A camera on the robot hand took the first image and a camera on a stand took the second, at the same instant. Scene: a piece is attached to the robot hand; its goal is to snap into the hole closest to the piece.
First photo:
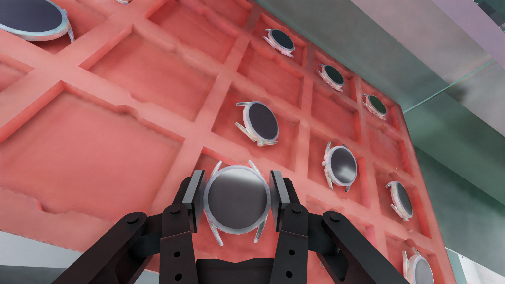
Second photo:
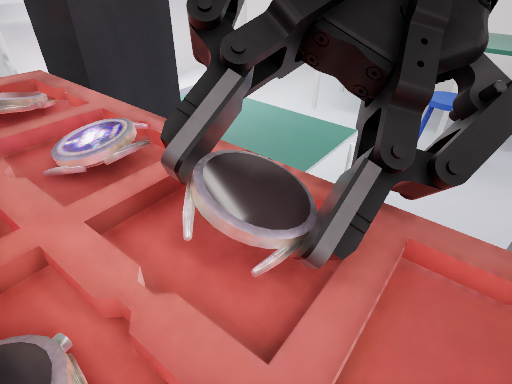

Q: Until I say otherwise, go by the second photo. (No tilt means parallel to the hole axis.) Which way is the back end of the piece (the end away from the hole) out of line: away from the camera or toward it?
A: Toward it

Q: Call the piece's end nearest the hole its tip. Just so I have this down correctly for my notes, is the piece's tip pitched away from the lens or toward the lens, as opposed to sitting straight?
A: Away

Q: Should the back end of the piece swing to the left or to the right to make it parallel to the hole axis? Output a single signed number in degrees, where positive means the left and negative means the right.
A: 20

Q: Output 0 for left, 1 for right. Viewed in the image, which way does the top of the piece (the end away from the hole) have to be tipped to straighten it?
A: 0

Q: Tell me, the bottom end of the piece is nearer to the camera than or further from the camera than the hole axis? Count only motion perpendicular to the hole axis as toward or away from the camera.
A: Nearer

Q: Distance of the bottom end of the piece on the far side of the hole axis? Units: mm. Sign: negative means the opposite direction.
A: -6.4
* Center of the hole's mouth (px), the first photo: [241, 208]
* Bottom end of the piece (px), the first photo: [236, 199]
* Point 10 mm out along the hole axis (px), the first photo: [247, 205]
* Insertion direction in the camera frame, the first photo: [-0.47, 0.46, 0.76]
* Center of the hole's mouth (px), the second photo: [228, 222]
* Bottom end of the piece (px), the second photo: [248, 208]
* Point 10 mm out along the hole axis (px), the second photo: [228, 202]
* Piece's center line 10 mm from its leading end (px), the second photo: [258, 187]
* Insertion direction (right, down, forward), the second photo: [-0.02, 0.81, 0.58]
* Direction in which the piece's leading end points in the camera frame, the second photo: [-0.36, 0.74, 0.58]
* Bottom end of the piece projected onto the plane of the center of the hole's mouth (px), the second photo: [248, 232]
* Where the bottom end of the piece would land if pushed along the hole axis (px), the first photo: [230, 203]

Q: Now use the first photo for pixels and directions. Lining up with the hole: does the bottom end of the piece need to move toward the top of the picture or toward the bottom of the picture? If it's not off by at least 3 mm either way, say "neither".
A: Down

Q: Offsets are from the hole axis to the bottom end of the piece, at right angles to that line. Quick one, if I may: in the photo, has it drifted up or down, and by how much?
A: Up, 7.1 mm
